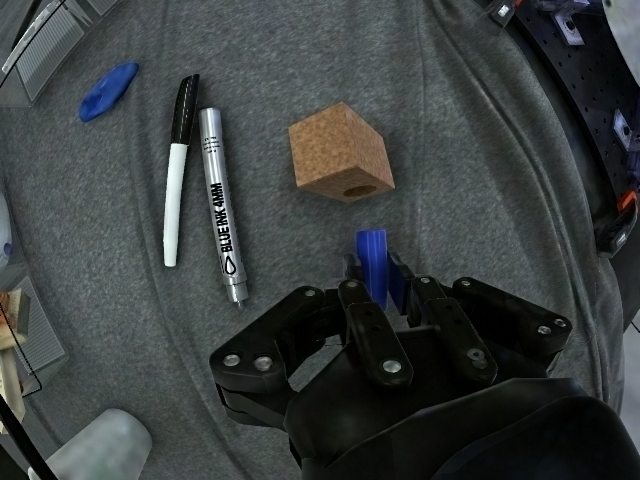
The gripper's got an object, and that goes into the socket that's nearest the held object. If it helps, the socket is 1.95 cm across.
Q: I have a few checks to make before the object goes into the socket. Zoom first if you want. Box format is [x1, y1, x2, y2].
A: [270, 150, 440, 320]
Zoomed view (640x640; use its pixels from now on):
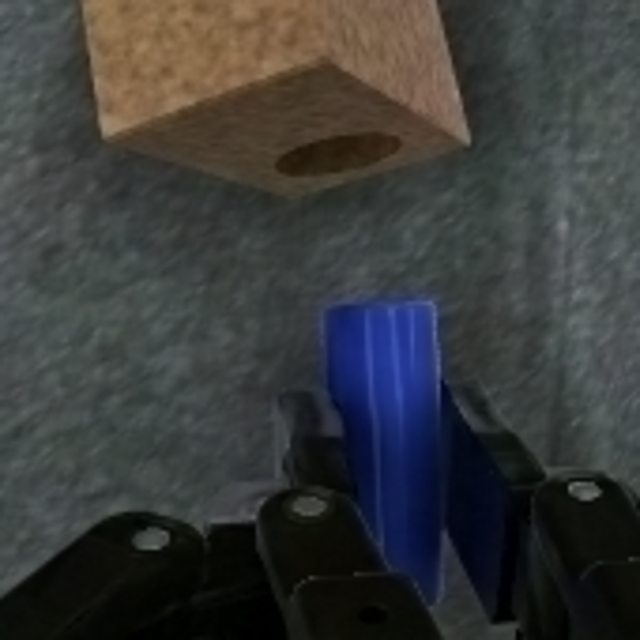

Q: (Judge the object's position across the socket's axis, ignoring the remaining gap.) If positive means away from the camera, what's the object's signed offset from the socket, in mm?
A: +8.8 mm

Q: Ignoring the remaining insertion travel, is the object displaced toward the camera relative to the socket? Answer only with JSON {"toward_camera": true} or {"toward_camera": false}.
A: {"toward_camera": false}

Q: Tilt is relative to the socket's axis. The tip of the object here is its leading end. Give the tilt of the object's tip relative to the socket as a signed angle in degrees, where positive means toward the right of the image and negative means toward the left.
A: +7.8°

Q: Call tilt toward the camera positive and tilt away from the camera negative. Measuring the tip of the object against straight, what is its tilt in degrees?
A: +7.8°

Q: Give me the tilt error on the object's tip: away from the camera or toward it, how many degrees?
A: Toward the camera, 7.8°
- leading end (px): x=378, y=303
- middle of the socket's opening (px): x=338, y=155
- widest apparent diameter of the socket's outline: 130 px
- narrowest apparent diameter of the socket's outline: 36 px
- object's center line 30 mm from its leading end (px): x=386, y=498
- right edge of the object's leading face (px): x=434, y=300
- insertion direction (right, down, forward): [-0.16, -0.98, 0.14]

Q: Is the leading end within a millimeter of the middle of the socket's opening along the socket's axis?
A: no
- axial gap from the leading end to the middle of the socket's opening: 21.6 mm
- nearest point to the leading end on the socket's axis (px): x=366, y=296
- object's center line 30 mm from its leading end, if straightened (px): x=413, y=498
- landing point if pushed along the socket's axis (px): x=351, y=168
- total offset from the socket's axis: 9.0 mm
